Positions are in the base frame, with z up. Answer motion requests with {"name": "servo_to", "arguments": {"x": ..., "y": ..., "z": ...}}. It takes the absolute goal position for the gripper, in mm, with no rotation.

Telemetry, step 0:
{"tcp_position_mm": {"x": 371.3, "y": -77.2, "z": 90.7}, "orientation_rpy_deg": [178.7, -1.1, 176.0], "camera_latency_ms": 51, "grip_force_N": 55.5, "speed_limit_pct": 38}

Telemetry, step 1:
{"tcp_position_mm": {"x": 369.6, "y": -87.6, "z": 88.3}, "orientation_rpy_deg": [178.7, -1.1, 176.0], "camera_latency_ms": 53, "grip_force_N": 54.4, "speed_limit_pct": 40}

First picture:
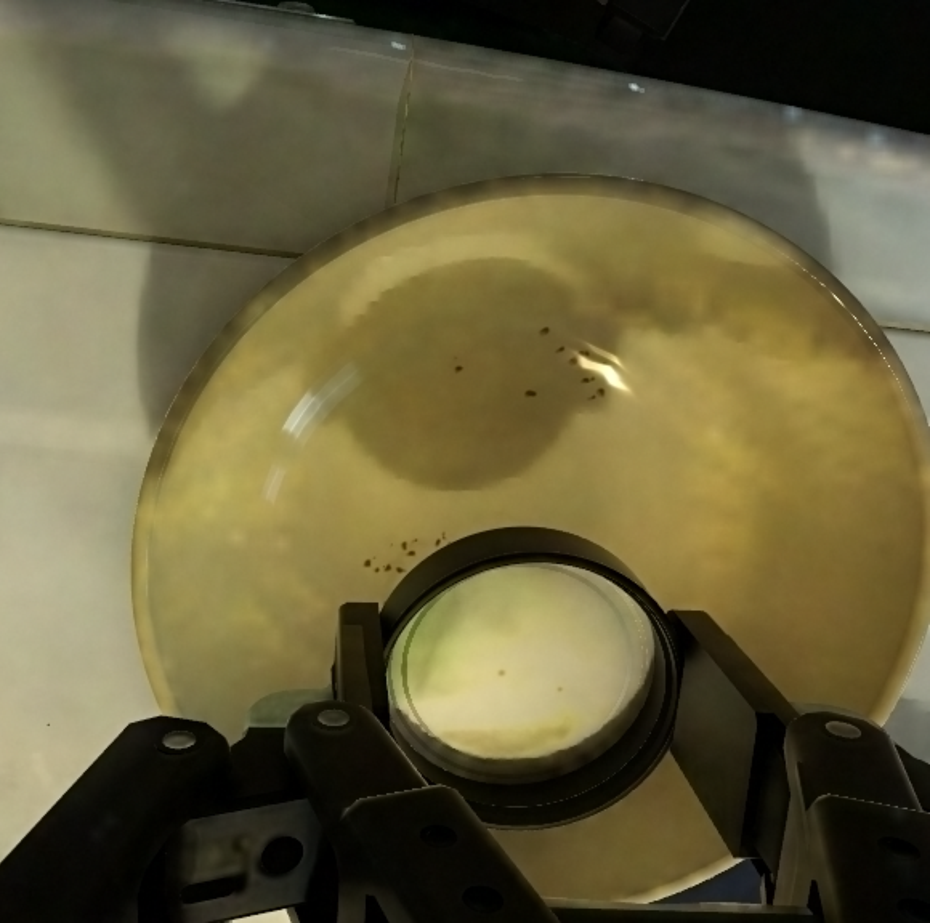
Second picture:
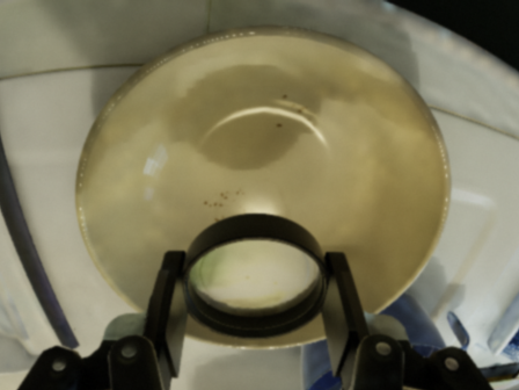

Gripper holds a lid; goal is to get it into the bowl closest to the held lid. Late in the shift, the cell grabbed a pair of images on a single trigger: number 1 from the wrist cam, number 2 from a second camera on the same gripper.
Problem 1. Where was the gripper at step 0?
{"x": 371.3, "y": -77.2, "z": 90.7}

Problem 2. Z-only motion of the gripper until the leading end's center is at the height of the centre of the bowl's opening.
{"name": "servo_to", "arguments": {"x": 369.6, "y": -87.6, "z": 77.8}}

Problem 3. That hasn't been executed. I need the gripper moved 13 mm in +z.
{"name": "servo_to", "arguments": {"x": 369.6, "y": -87.6, "z": 101.3}}

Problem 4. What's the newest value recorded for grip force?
54.4 N
